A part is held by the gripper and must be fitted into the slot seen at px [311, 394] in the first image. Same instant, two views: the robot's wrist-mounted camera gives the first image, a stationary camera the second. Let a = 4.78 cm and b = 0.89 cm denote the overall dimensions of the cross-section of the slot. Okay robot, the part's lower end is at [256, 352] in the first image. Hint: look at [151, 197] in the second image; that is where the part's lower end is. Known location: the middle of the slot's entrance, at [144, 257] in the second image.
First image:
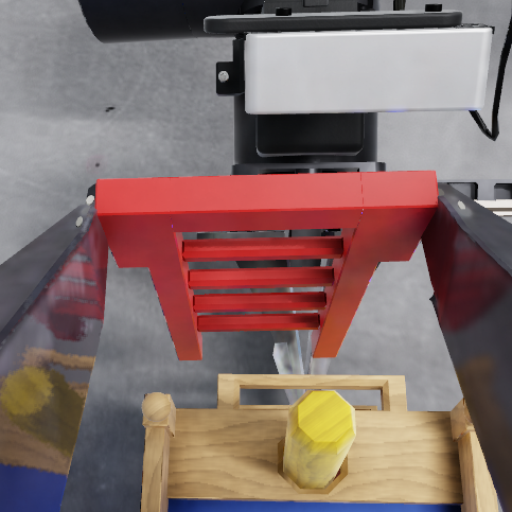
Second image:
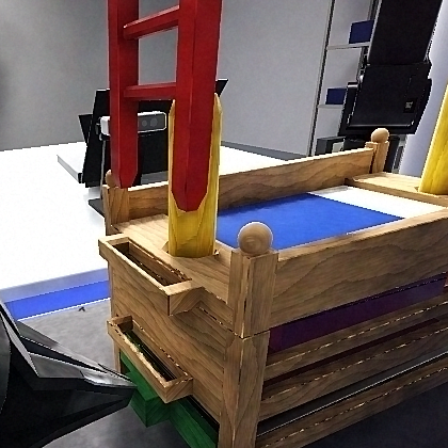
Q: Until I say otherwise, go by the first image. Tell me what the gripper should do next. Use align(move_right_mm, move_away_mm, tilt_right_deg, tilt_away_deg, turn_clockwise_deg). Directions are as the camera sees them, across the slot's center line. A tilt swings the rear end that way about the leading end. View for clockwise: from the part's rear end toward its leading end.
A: align(18.1, -3.7, -2, 4, 2)
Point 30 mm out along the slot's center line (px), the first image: [316, 366]
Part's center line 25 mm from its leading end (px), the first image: [257, 327]
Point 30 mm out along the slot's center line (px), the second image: [141, 177]
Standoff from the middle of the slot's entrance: 27.4 mm
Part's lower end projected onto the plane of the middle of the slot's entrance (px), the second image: [153, 277]
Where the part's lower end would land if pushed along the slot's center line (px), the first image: [257, 379]

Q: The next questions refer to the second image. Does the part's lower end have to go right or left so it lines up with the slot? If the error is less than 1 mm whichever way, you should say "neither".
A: Left

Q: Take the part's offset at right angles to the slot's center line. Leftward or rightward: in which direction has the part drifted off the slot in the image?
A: Rightward

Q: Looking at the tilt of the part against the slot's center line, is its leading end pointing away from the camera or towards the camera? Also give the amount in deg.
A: 3 degrees towards

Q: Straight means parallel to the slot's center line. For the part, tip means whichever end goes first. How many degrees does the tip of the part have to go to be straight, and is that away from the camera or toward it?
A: 3°, away from the camera
